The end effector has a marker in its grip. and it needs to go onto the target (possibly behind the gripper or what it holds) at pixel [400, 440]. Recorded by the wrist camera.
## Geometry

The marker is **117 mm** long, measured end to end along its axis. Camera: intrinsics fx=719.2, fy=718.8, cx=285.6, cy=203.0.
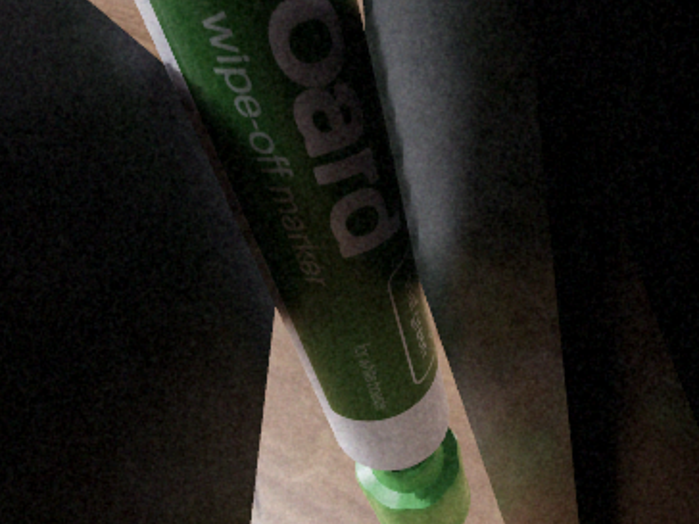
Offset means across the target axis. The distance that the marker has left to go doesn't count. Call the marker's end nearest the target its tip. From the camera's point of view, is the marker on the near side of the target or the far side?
The far side.
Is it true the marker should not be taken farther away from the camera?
Yes
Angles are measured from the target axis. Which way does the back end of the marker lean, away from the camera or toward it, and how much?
Away from the camera, 8 degrees.
